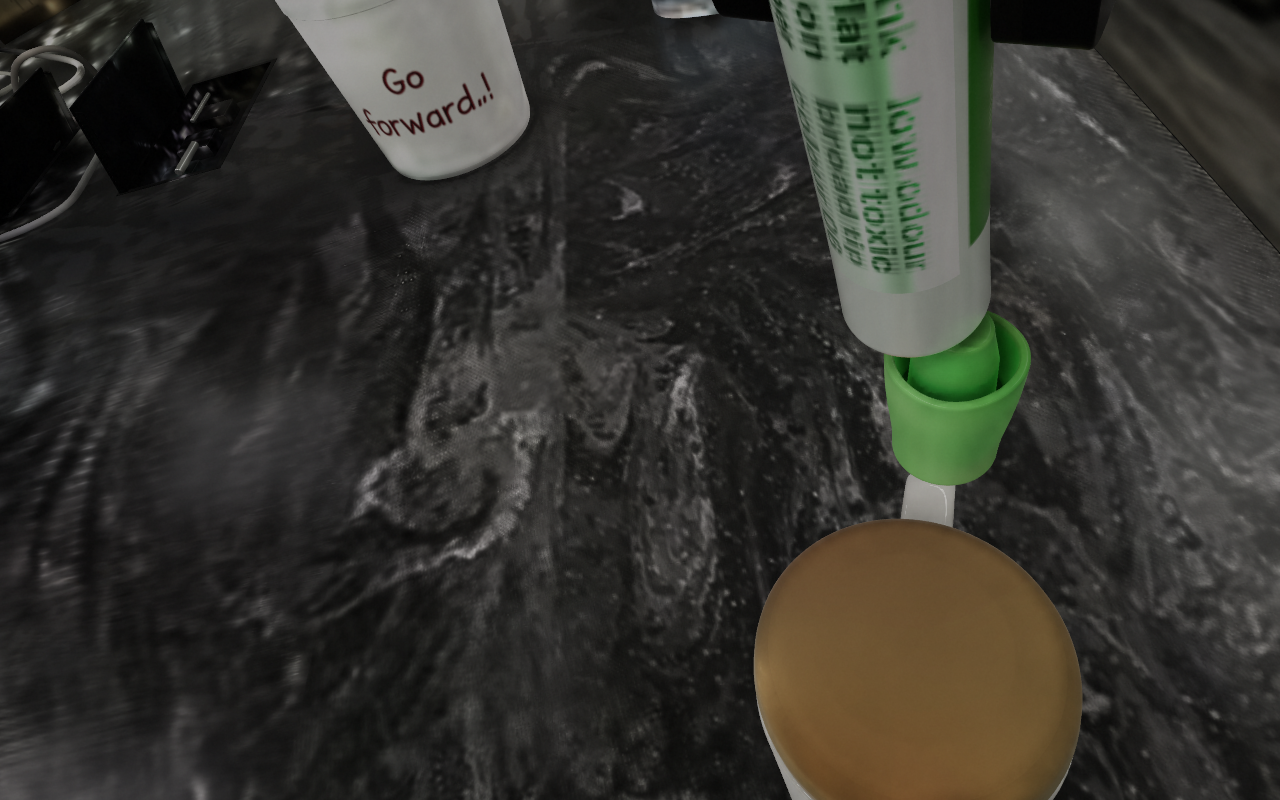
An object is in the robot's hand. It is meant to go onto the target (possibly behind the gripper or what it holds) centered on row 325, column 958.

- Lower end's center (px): (913, 298)
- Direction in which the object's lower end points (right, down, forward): [0.36, 0.42, 0.83]
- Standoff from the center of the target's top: 3.5 mm
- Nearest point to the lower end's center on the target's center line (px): (960, 307)
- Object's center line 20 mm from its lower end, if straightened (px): (920, 171)
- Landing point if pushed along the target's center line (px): (912, 316)
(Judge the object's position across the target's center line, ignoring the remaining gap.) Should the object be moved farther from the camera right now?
No
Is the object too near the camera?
No
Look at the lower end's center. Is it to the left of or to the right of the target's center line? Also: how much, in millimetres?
5.7 mm left
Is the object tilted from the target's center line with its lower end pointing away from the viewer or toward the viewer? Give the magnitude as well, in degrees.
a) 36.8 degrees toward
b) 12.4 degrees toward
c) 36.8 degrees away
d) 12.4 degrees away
d
